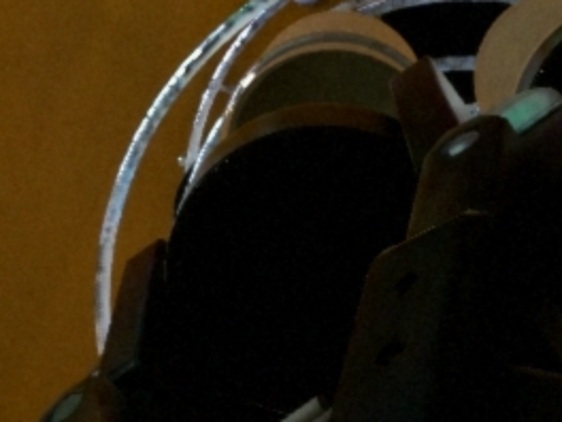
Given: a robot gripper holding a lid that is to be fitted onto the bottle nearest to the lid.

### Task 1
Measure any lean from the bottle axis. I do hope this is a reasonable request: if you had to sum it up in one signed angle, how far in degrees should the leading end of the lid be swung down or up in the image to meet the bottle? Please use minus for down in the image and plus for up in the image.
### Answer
-7.8°
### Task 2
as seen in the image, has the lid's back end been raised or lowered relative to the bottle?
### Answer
it's been lowered.
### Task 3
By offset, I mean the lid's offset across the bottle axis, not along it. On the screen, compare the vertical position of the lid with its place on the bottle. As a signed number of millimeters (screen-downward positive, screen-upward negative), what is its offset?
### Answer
+8 mm
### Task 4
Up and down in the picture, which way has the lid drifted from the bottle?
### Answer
Down
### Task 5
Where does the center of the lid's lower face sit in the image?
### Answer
(326, 247)
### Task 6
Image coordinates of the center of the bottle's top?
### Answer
(333, 152)
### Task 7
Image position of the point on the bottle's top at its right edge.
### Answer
(435, 152)
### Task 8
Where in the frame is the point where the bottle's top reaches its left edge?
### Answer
(231, 152)
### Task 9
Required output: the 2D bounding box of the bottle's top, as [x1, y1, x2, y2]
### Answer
[231, 49, 435, 250]
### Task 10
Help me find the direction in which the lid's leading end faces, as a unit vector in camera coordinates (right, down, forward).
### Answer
[0.00, -0.34, 0.94]
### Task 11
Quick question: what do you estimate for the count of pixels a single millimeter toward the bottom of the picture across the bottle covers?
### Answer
5.4
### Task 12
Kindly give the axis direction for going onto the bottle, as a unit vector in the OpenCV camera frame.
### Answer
[0.00, -0.21, 0.98]
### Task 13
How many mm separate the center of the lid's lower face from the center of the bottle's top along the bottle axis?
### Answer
Hard to tell from nearly end-on: roughly 23 to 44 mm. A side view would settle it.
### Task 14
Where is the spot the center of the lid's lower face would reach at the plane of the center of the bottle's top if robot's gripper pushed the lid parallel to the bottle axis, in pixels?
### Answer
(332, 194)
